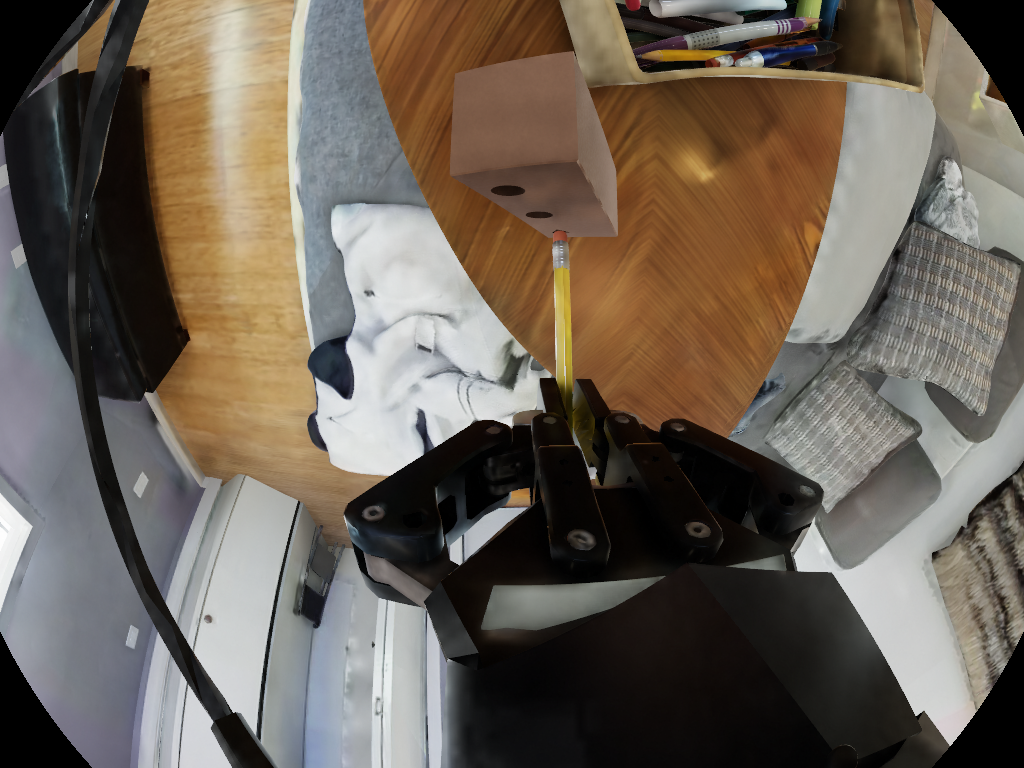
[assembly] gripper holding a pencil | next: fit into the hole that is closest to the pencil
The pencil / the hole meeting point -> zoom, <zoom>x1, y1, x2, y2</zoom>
<zoom>500, 160, 620, 280</zoom>
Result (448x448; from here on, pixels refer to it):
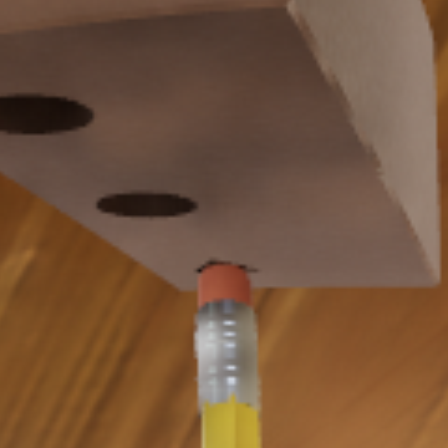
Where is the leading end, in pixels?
(223, 273)
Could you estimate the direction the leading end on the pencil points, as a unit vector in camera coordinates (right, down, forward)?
[0.01, -1.00, 0.09]
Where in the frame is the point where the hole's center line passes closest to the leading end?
(146, 273)
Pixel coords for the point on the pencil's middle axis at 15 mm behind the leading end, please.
(228, 383)
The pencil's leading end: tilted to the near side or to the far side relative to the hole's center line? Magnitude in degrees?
far side, 16 deg
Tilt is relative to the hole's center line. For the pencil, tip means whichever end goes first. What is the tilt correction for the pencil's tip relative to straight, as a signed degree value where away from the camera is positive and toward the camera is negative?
-16°
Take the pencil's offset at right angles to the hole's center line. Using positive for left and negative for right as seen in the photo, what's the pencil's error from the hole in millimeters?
-9.5 mm
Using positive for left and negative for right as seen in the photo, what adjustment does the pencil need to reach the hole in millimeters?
+9.5 mm
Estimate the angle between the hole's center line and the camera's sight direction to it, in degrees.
76 deg
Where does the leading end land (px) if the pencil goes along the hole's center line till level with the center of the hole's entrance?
(223, 205)
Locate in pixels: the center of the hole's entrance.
(146, 205)
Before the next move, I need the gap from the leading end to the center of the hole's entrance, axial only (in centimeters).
0.89 cm
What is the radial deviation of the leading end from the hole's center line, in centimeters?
0.95 cm
